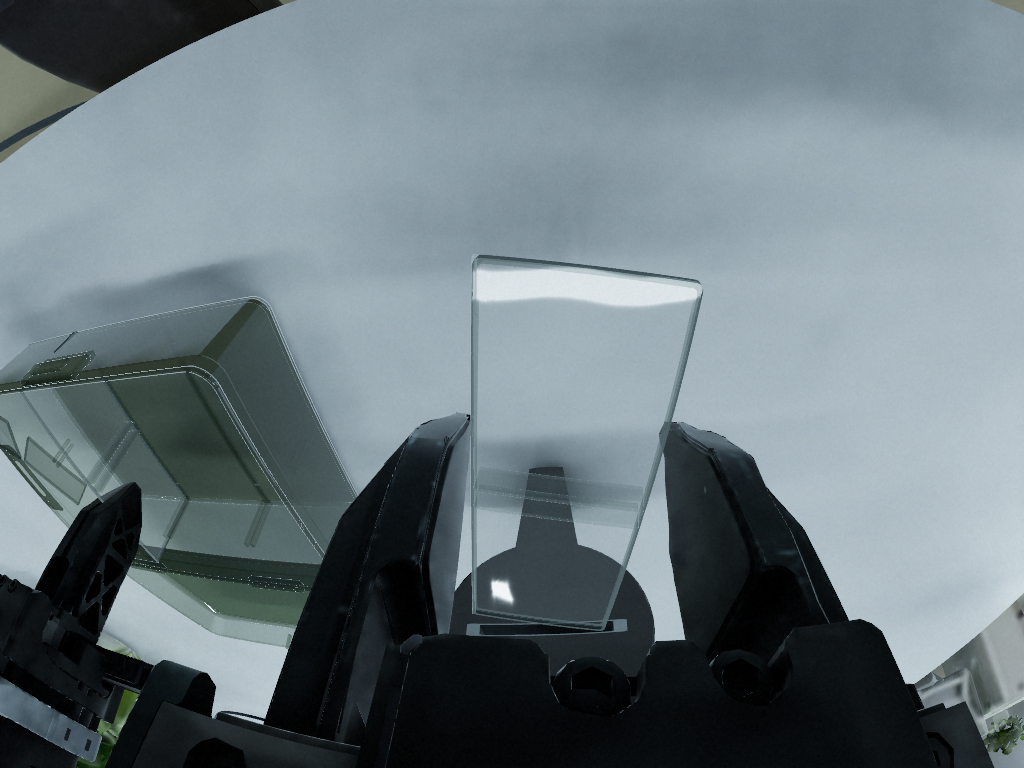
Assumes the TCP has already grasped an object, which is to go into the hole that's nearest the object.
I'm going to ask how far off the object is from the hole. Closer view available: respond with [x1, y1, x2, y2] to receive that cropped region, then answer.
[180, 248, 700, 768]
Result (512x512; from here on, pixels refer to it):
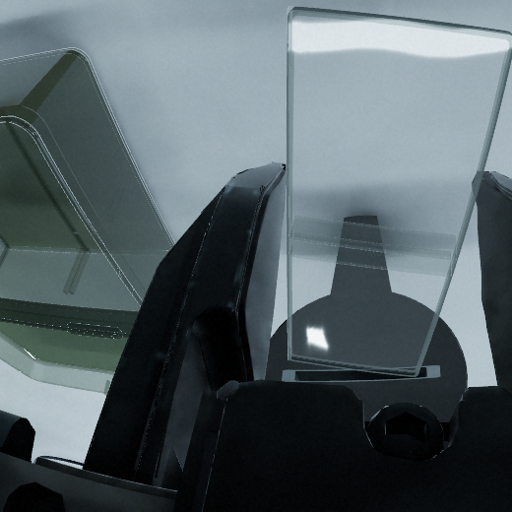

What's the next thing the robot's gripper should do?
Swing the object's tail end 10° left and 5° towards the camera, pivoting on its leading end. Twist it 6° counterclockwise, as seen from its tail end. Shift the object 1.9 mm right and 0.8 mm towards the camera. Then slide it straight in.

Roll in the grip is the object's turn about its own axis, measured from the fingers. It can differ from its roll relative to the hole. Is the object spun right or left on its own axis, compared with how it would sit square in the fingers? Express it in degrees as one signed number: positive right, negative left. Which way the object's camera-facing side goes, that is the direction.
-5

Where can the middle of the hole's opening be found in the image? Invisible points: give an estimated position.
(360,375)

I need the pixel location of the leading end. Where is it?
(352,367)

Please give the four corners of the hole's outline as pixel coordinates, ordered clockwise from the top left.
(295,370), (426,366), (427,377), (294,380)

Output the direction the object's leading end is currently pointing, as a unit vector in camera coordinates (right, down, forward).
[-0.05, 0.84, 0.54]

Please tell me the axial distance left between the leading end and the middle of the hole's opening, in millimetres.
5.1 mm

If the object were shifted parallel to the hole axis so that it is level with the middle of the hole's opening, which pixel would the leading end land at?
(354,374)

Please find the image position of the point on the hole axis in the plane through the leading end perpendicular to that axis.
(359,368)

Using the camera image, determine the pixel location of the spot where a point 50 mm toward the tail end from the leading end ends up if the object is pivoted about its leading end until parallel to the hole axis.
(336,279)
